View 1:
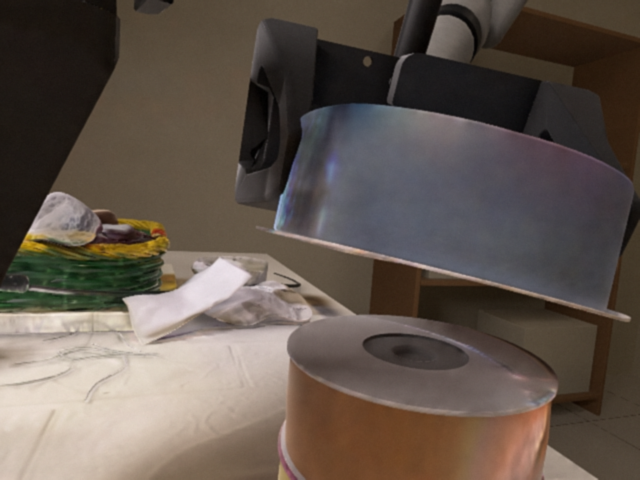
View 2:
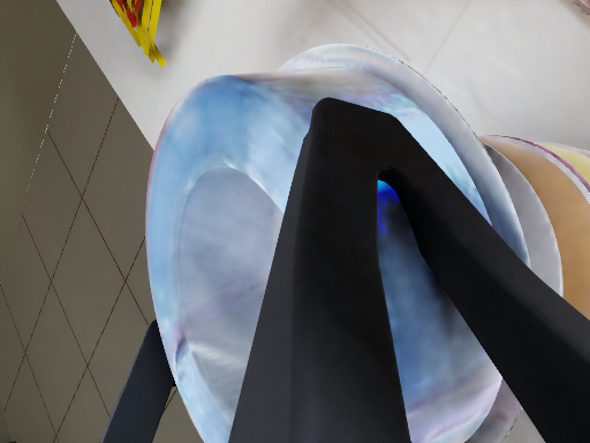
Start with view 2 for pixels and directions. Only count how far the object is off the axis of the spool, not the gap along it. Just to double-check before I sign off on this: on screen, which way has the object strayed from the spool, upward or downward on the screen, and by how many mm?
Upward, 4 mm
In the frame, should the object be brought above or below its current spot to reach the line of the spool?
Below
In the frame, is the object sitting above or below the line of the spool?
Above
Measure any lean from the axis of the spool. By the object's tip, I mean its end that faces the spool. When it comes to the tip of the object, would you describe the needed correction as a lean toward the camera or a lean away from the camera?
Away
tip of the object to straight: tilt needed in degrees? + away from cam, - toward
+6°
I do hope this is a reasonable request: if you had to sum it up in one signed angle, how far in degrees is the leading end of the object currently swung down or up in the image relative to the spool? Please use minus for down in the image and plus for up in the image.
+8°
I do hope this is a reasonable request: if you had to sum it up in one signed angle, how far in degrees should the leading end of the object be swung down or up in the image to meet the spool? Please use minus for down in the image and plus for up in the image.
-8°
